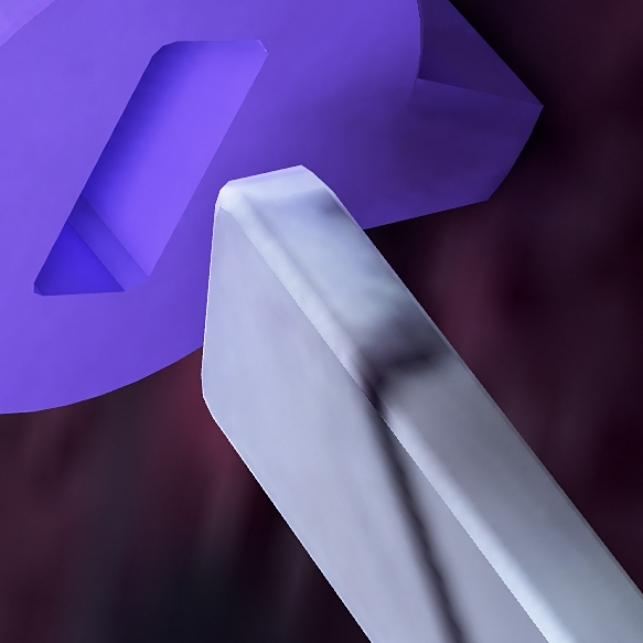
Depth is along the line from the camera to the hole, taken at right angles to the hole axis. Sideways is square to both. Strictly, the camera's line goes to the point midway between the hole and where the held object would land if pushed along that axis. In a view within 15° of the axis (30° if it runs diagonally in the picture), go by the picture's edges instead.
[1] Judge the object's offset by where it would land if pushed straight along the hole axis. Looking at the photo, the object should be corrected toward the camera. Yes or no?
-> Yes
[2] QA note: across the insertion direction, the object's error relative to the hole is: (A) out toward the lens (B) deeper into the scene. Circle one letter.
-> B
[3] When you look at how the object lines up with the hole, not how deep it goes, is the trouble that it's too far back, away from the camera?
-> Yes
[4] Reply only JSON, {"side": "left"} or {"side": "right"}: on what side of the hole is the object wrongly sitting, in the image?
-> {"side": "right"}
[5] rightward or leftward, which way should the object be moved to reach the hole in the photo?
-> leftward
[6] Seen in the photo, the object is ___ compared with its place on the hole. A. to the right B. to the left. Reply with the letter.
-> A
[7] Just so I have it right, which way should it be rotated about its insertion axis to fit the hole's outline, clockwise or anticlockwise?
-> Clockwise
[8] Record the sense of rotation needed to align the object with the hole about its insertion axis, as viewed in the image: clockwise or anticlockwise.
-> clockwise
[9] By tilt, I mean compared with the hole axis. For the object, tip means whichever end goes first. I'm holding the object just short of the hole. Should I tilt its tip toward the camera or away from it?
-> Toward the camera.
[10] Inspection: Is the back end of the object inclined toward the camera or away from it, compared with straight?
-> The back end is inclined 12° toward the camera.
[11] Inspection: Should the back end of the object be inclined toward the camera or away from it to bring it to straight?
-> The back end should be inclined 12° away from the camera.
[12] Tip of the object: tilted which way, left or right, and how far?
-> 2° to the right
